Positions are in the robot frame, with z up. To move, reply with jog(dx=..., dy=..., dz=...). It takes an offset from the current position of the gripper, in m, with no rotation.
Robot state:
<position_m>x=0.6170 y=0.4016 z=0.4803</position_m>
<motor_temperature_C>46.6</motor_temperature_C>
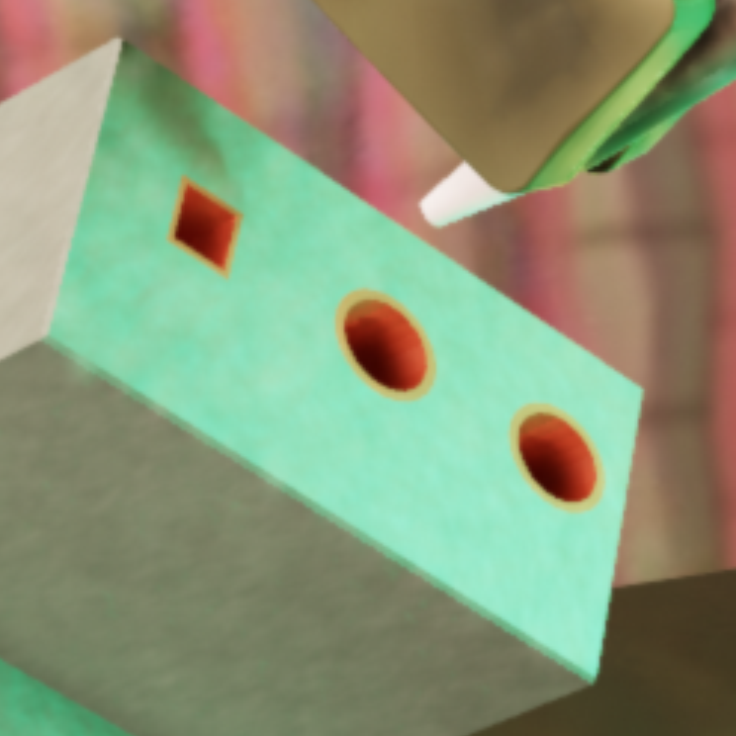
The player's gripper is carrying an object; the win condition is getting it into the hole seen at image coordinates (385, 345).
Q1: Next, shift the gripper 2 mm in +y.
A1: jog(dx=0.0000, dy=0.0020, dz=0.0000)
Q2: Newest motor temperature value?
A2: 46.6 C
